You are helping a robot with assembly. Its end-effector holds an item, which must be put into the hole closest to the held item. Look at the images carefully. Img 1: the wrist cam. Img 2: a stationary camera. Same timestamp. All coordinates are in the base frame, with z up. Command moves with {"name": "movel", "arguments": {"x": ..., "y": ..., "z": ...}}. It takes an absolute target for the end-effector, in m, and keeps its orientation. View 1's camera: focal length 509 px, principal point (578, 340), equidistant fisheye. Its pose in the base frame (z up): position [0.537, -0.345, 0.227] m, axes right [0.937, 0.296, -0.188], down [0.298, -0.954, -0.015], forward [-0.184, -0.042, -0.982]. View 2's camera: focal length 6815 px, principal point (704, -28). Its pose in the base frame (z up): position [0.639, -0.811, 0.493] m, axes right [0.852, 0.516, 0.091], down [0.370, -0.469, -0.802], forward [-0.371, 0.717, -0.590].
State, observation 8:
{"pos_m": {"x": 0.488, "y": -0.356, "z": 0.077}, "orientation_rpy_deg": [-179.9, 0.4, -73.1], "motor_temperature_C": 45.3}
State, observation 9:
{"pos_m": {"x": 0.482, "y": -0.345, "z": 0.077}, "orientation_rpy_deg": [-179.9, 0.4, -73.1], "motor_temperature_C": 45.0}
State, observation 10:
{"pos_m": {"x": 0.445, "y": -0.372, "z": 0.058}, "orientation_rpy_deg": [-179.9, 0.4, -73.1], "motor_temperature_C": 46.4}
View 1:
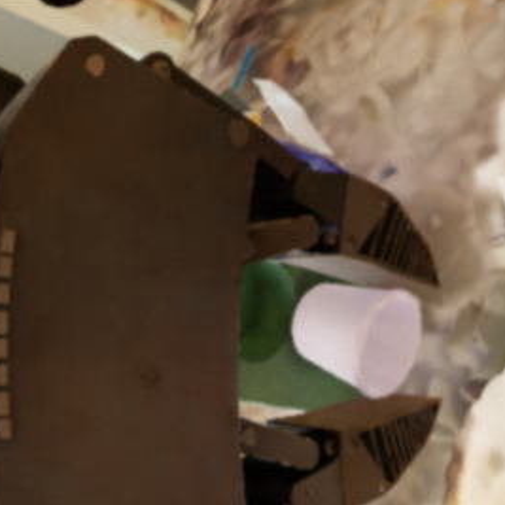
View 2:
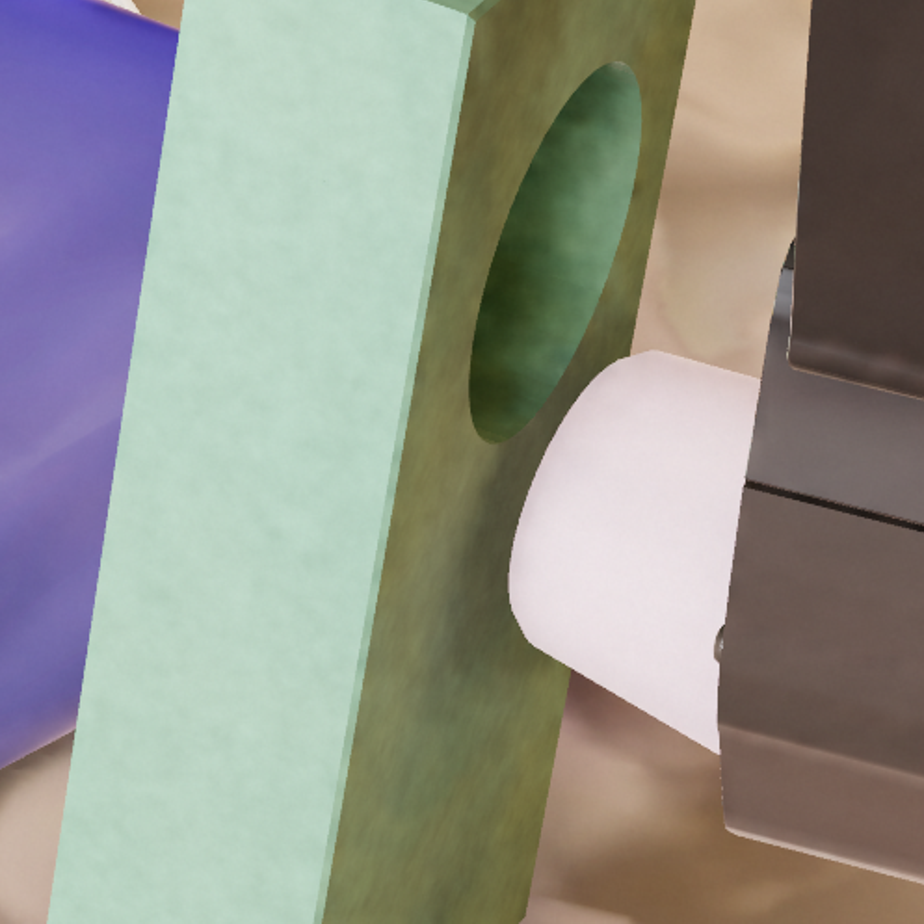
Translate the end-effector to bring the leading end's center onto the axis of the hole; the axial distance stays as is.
{"name": "movel", "arguments": {"x": 0.445, "y": -0.371, "z": 0.084}}

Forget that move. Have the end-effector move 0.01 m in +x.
{"name": "movel", "arguments": {"x": 0.455, "y": -0.372, "z": 0.058}}
